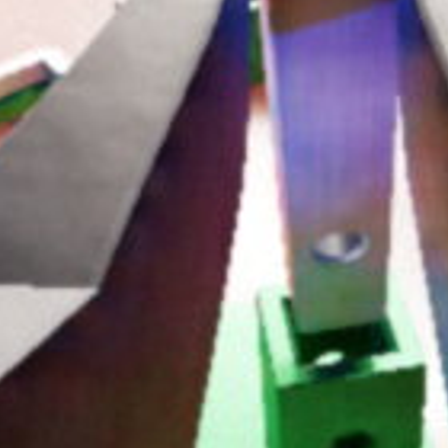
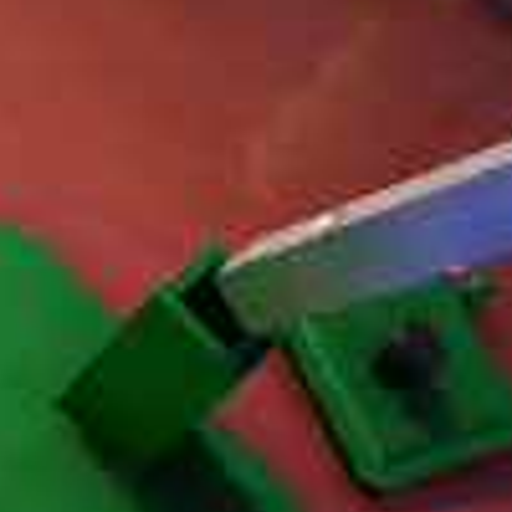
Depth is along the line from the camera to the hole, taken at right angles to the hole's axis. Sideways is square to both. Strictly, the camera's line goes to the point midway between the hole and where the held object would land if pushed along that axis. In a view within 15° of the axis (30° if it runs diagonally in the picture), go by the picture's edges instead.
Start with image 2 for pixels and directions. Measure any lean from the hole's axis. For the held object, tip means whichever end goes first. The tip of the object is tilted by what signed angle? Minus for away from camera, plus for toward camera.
-4°

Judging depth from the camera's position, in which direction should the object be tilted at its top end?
Away from the camera's position

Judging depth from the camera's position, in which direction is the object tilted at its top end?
Toward the camera's position

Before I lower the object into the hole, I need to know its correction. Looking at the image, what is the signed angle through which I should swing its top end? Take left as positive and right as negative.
18°

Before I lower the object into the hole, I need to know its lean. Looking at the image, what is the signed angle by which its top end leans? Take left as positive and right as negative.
-18°
